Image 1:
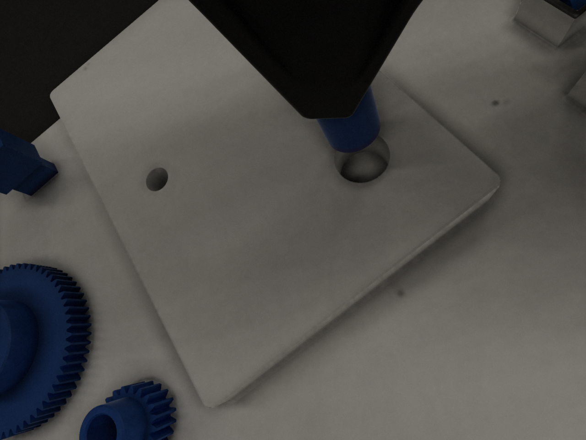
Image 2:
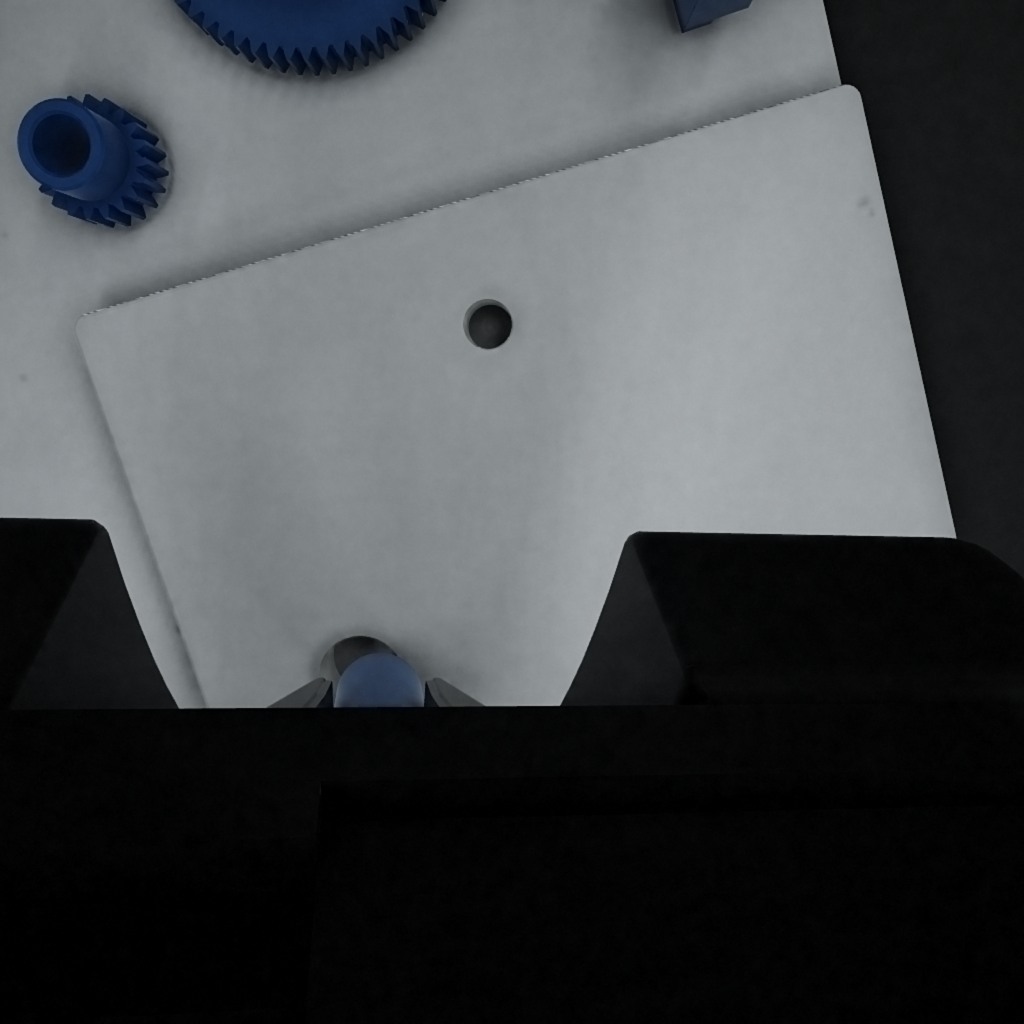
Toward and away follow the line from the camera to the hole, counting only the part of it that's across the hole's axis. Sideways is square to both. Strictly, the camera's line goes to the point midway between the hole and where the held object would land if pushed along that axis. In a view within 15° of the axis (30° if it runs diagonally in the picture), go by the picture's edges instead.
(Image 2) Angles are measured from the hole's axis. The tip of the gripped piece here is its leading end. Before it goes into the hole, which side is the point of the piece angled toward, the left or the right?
It's angled toward the left.
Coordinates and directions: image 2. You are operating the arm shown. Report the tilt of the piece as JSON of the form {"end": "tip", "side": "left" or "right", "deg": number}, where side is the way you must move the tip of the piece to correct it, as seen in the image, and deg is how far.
{"end": "tip", "side": "right", "deg": 5}
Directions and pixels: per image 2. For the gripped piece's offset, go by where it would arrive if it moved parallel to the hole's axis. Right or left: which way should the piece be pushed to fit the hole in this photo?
It should be pushed to the left.
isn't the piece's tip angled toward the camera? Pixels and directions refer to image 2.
no
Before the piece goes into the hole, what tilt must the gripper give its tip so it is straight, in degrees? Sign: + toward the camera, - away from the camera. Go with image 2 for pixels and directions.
+8°
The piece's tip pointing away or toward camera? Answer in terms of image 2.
away
